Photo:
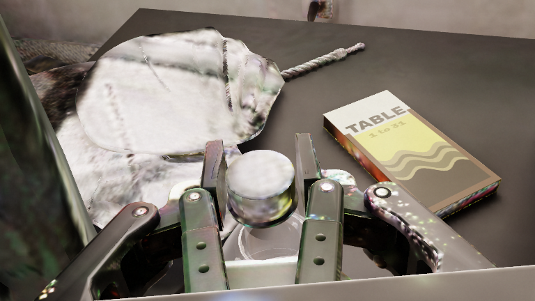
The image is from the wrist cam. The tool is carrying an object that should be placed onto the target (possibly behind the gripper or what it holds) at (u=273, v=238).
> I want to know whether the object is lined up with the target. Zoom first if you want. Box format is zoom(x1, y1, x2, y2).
zoom(180, 131, 350, 301)
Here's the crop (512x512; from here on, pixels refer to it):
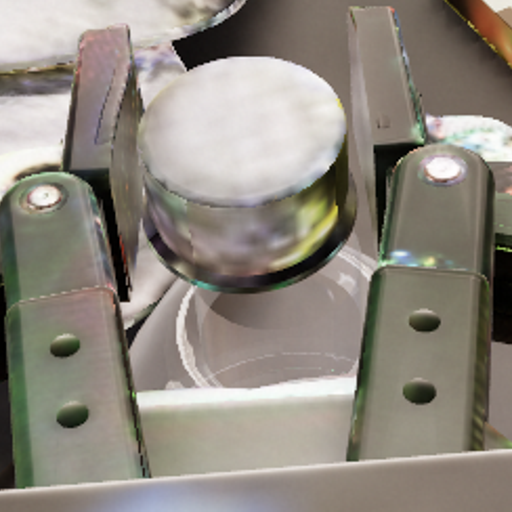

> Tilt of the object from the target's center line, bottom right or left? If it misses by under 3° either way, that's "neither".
neither

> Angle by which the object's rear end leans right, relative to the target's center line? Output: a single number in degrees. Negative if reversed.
0

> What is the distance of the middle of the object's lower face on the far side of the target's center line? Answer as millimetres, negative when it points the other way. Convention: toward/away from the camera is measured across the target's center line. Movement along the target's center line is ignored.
+6.3

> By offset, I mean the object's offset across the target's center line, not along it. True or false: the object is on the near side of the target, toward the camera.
False

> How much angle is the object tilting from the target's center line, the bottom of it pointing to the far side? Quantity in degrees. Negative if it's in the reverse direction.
+1
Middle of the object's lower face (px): (249, 209)
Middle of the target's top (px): (281, 322)
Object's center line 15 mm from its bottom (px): (241, 139)
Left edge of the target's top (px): (162, 335)
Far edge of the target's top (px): (271, 231)
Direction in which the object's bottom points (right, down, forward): [0.07, 0.73, 0.68]
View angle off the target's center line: 37°
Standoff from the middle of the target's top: 19.9 mm
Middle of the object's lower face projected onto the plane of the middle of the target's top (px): (259, 292)
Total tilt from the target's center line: 1°
